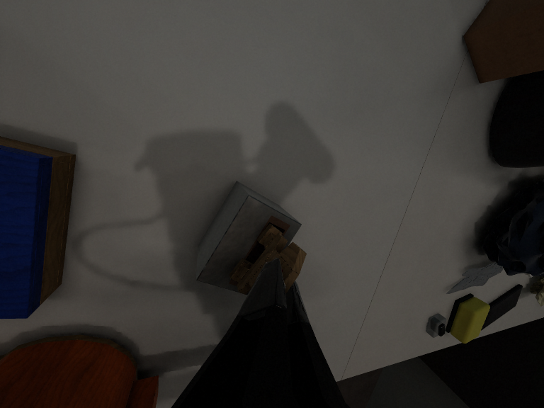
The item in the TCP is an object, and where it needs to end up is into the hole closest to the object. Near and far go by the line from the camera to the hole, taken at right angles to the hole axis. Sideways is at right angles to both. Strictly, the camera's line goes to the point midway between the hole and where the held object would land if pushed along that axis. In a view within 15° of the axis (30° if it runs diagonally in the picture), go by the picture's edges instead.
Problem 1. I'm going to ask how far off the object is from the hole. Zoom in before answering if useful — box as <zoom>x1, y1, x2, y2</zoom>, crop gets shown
<zoom>190, 180, 320, 310</zoom>
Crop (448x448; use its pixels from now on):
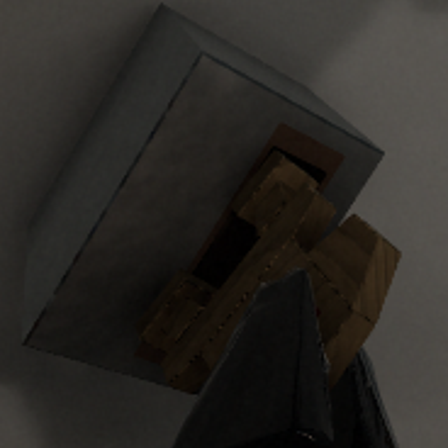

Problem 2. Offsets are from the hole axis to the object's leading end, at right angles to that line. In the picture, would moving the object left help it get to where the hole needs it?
No

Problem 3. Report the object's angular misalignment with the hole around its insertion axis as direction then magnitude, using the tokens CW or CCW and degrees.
CW 9

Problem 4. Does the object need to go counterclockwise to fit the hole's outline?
Yes

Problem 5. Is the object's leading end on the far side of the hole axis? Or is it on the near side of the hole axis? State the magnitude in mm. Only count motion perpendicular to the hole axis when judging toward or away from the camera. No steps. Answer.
6.0 mm to the near side

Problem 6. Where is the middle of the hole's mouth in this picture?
[240, 255]

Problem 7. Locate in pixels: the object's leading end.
[224, 248]

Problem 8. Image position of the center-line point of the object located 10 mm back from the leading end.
[239, 273]

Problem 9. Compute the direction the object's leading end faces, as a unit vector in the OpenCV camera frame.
[-0.39, -0.26, 0.88]

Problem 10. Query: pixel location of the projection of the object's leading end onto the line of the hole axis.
[244, 263]

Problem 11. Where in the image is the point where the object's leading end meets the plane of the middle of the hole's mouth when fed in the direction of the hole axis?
[220, 239]
